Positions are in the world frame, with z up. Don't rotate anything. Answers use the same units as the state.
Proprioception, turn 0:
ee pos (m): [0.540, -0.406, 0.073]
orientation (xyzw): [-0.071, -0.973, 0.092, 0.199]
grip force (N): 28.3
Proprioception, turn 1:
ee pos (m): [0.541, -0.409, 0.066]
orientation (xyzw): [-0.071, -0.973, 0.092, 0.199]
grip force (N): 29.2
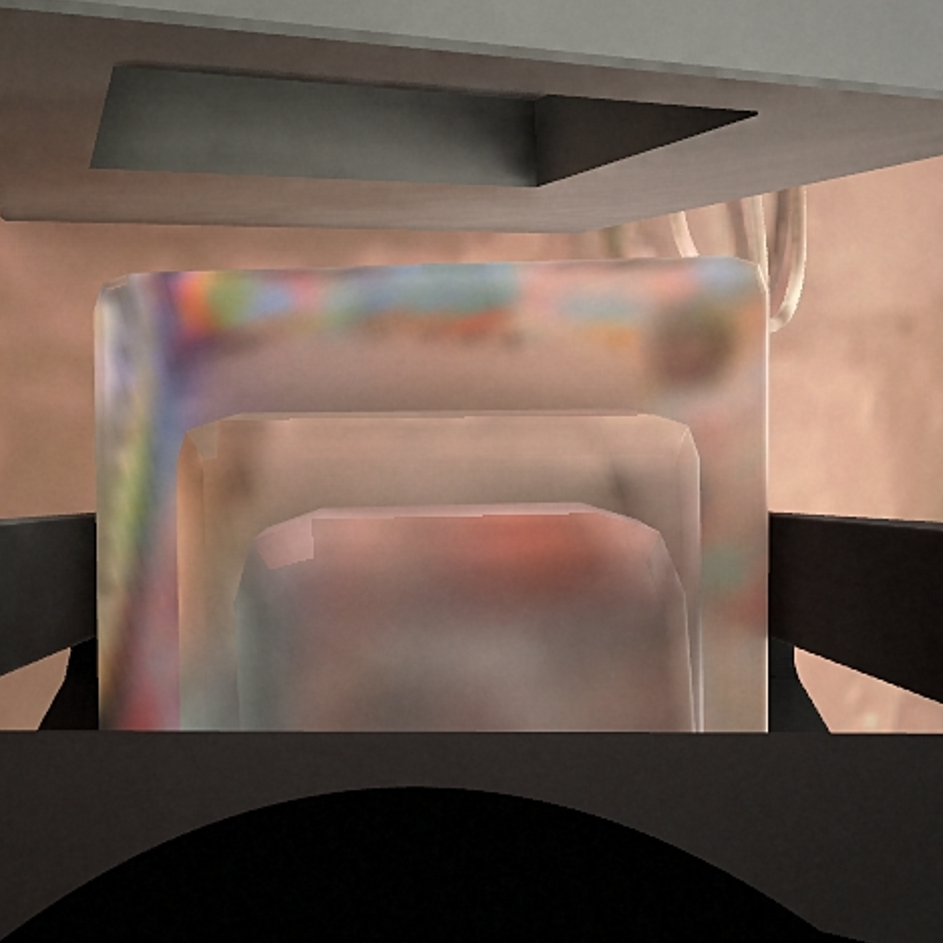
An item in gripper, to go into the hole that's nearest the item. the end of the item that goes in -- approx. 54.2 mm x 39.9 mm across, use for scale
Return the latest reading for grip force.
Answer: 29.2 N

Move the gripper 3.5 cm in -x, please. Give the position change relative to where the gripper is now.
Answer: [-0.035, 0.000, 0.000]

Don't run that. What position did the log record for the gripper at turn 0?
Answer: [0.540, -0.406, 0.073]
